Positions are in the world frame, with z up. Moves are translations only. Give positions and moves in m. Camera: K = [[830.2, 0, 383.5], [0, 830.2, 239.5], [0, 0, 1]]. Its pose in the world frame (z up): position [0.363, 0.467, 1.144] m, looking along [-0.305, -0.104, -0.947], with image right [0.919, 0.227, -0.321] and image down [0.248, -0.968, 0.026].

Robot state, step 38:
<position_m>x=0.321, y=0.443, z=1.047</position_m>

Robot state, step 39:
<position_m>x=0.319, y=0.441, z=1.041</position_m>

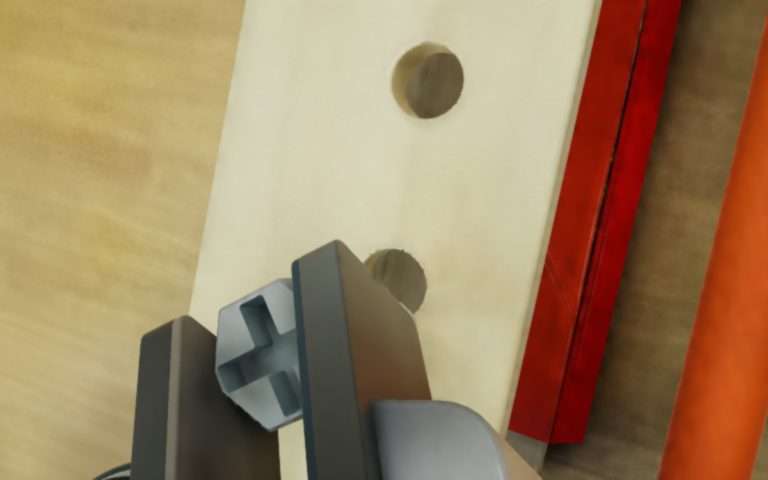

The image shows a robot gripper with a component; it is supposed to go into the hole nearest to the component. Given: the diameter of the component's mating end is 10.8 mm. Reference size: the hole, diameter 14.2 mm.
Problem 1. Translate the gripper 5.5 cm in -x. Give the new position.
x=0.264, y=0.441, z=1.041

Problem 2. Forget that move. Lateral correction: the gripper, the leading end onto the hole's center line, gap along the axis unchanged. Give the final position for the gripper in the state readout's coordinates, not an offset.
x=0.313, y=0.447, z=1.041

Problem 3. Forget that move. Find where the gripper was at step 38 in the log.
x=0.321, y=0.443, z=1.047
